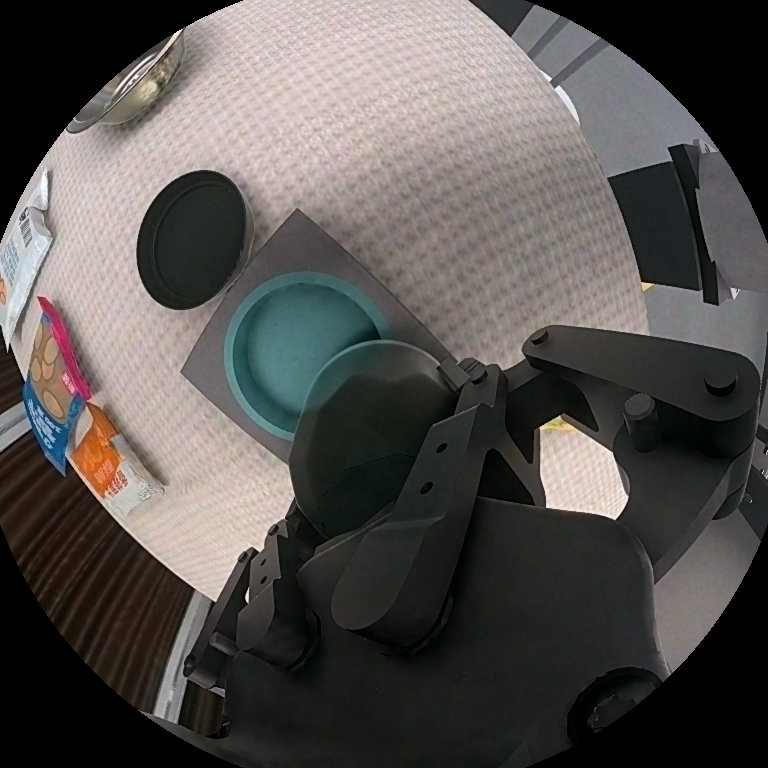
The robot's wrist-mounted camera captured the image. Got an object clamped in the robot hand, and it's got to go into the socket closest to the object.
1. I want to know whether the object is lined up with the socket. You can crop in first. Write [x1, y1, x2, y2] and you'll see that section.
[120, 200, 550, 630]
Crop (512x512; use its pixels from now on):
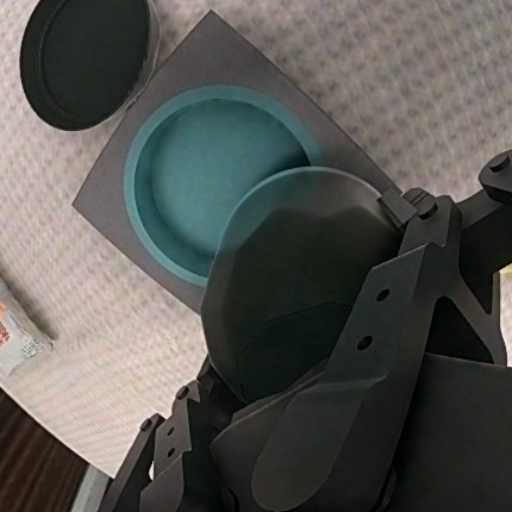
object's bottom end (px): [312, 257]
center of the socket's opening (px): [220, 196]
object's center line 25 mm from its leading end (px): [317, 290]
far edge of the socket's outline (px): [206, 278]
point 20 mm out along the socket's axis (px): [207, 213]
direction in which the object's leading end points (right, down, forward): [-0.06, -0.36, 0.93]
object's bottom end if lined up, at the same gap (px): [217, 199]
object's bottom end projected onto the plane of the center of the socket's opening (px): [312, 253]
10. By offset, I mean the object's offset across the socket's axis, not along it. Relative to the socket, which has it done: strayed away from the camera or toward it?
away
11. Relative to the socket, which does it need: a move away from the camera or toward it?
toward
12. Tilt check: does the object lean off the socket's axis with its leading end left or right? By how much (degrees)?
left, 1 degree
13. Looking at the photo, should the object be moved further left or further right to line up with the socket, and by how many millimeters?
Further left, 42.8 mm
